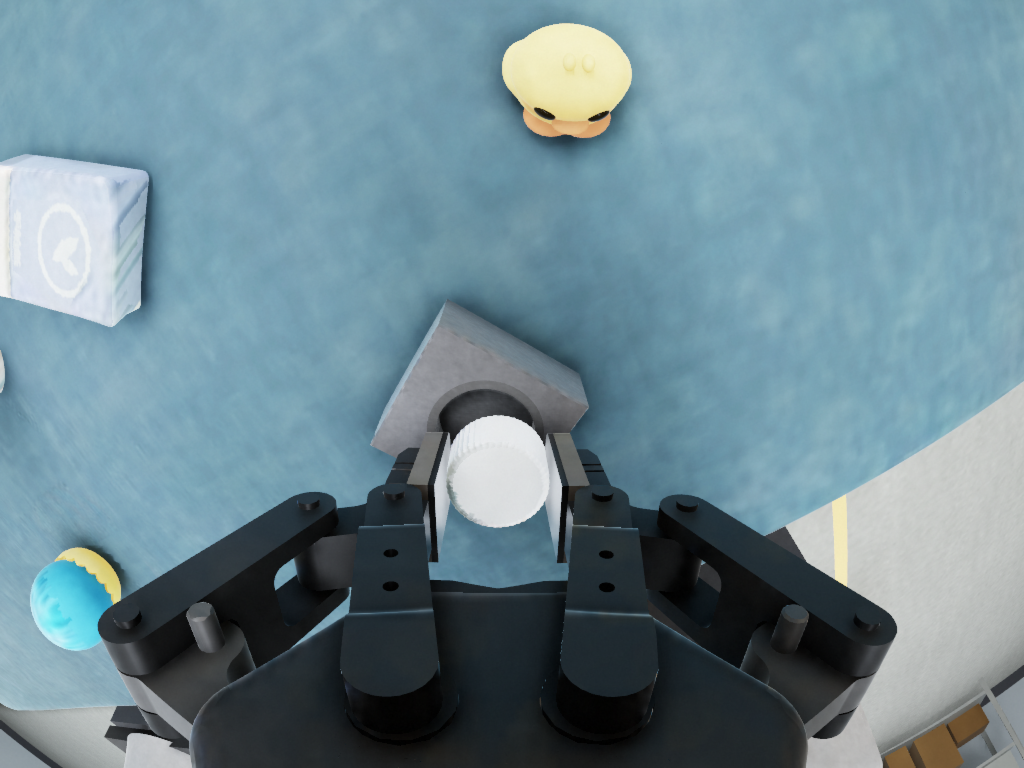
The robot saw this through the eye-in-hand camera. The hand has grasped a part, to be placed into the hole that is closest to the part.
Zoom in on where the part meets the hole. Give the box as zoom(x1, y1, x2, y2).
zoom(420, 370, 630, 580)
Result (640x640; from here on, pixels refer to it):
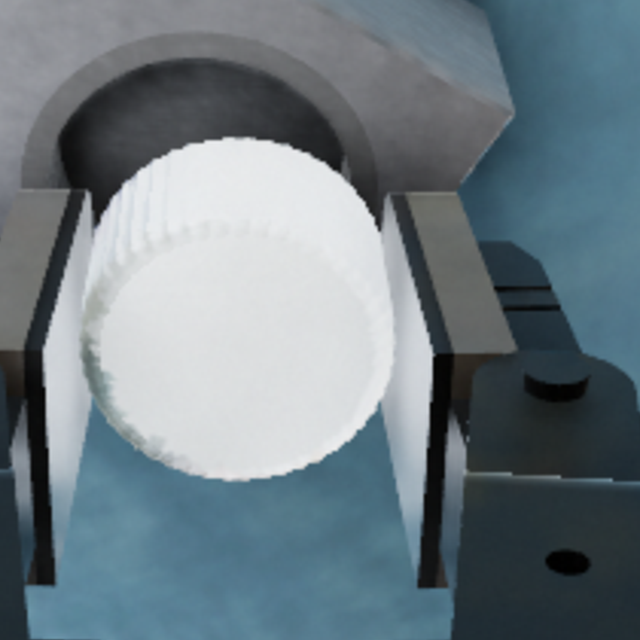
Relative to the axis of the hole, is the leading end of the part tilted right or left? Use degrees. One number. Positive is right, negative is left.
0
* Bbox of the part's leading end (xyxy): [89, 136, 384, 397]
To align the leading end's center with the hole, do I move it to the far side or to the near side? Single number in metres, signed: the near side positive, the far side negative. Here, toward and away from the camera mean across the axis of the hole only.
+0.0062
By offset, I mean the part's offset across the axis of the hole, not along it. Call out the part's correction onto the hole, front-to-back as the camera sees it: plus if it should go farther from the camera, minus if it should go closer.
-6.2 mm
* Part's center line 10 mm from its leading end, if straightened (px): (236, 331)
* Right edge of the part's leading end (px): (384, 276)
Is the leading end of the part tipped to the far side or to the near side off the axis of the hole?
Far side
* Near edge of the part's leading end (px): (242, 136)
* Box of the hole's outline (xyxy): [47, 58, 349, 315]
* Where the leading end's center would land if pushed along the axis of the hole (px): (237, 245)
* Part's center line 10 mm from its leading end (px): (237, 321)
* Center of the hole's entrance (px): (198, 193)
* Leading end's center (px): (237, 272)
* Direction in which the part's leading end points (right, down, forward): [-0.02, -0.33, 0.94]
